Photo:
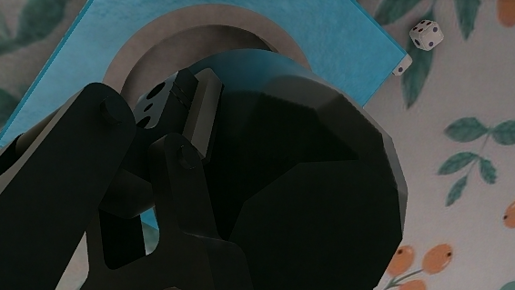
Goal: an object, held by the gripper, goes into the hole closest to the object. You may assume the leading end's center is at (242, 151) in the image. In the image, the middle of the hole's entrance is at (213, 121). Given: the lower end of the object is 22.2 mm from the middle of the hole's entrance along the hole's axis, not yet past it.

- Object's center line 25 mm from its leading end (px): (263, 178)
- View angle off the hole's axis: 22°
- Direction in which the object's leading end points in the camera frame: [-0.28, -0.39, 0.88]
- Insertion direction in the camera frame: [-0.25, -0.40, 0.88]
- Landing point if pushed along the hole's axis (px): (229, 131)
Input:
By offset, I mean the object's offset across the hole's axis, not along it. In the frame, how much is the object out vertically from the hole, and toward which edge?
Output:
5.0 mm, toward the bottom edge
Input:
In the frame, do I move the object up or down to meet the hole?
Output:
up
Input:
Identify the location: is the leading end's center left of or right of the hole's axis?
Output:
Right
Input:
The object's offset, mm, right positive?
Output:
6.8 mm
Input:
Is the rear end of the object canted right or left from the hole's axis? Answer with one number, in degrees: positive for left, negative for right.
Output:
-1
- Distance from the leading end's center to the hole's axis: 8.4 mm
